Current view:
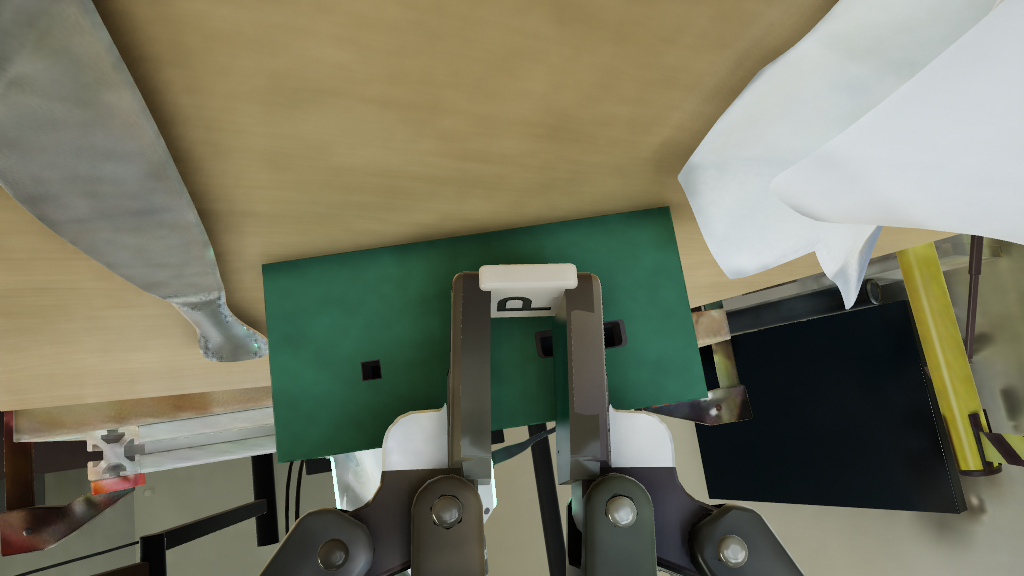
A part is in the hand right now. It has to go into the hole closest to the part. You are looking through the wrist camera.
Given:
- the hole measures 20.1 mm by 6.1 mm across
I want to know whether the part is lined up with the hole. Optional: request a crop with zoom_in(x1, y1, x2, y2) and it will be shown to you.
zoom_in(390, 130, 710, 450)
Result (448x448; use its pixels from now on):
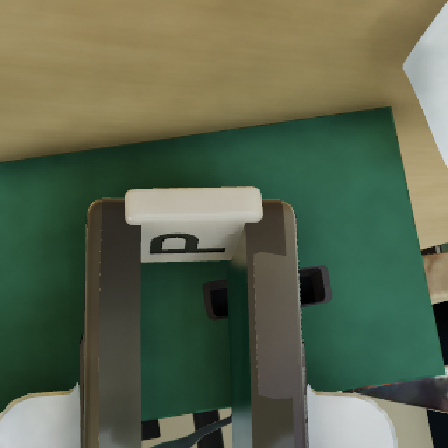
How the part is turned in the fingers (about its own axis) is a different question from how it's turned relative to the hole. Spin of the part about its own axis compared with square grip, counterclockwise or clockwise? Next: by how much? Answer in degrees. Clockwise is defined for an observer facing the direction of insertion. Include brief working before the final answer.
Across its leading end, its midline runs from [123, 250] to [244, 247]
Square in the fingers, that would run from [123, 248] to [244, 249]
So it's rolled about 2° counterclockwise
Answer: Counterclockwise, 2°
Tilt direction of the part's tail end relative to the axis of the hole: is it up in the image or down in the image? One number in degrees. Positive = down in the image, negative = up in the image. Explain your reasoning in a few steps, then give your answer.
Leading end at [184, 248]
10 mm back along its center line: [189, 225]
If it were straight, that would be at [185, 237]
The difference has a component of 12.0 px up in the image
At about 6.84 px/mm, that's 12.0 / 6.84 = 1.8 mm
Its tail end leans asin(1.8 / 10) = 10° that way, so its leading end points down in the image
Answer: -10
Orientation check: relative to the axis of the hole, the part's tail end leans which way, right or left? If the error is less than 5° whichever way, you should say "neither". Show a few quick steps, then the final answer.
Leading end at [184, 248]
10 mm back along its center line: [189, 225]
If it were straight, that would be at [185, 237]
The difference has a component of 3.9 px right
At about 6.95 px/mm, that's 3.9 / 6.95 = 0.6 mm
Its tail end leans asin(0.6 / 10) = 3° that way, so its leading end points left
Answer: neither
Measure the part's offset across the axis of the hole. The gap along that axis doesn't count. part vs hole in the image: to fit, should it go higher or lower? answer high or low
low
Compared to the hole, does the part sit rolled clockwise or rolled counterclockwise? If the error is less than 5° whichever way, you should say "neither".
Clockwise
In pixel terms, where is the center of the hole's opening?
[267, 292]
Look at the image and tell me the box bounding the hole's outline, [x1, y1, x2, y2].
[208, 267, 326, 317]
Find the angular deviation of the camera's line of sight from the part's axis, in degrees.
20°
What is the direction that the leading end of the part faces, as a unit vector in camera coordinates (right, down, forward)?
[-0.06, 0.36, 0.93]
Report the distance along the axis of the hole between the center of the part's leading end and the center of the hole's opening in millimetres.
Hard to tell from nearly end-on: about 12 to 29 mm. A side view would settle it.
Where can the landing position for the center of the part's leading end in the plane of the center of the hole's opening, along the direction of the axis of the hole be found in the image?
[182, 268]
